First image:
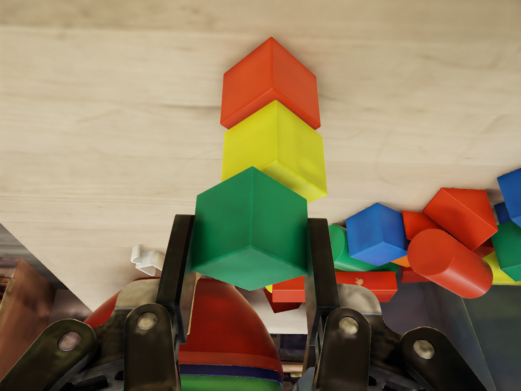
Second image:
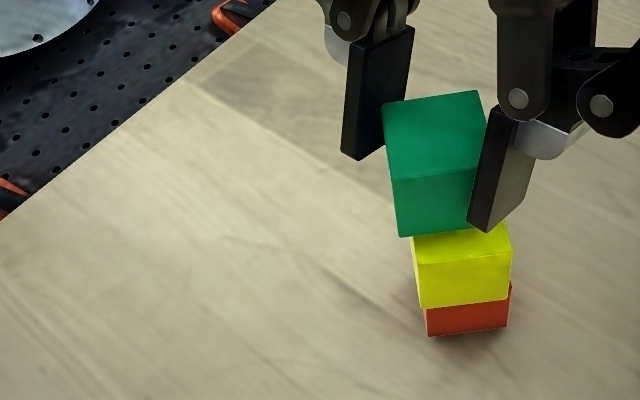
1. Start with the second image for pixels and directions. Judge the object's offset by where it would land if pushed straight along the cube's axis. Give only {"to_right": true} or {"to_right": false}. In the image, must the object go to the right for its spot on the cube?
{"to_right": true}

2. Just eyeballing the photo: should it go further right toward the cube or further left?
It should go further right.

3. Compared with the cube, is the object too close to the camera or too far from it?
Too far
